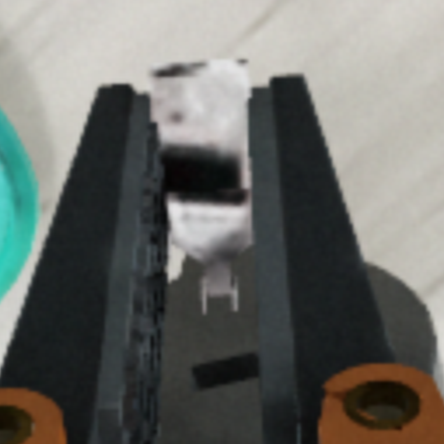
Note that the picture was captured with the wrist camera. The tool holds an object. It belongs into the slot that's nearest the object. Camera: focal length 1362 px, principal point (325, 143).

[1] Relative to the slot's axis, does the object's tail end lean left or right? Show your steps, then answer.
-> Leading end at (219, 303)
30 mm back along its center line: (201, 105)
If it were straight, that would be at (157, 111)
The difference has a component of 43.6 px right
At about 8.13 px/mm, that's 43.6 / 8.13 = 5.4 mm
Its tail end leans asin(5.4 / 30) = 10° that way, so its leading end points left
Answer: right

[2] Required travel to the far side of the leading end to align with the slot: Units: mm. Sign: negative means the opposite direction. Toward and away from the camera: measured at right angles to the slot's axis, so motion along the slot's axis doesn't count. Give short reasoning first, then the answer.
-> Leading end at (219, 303), slot at (236, 368)
Gap along the axis ≈ 9.8 mm
Pushed straight in, it lands at (238, 359)
Its miss has a component of 8.7 px to the far side
Scale that way ≈ 4.42 px/mm
Offset = 8.7 / 4.42 = 2.0 mm
Answer: -2.0

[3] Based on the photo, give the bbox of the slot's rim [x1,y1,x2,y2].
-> [189, 345, 284, 392]

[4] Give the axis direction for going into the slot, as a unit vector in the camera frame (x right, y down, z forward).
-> [0.22, 0.85, 0.49]

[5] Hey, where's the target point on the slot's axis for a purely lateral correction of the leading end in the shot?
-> (218, 312)
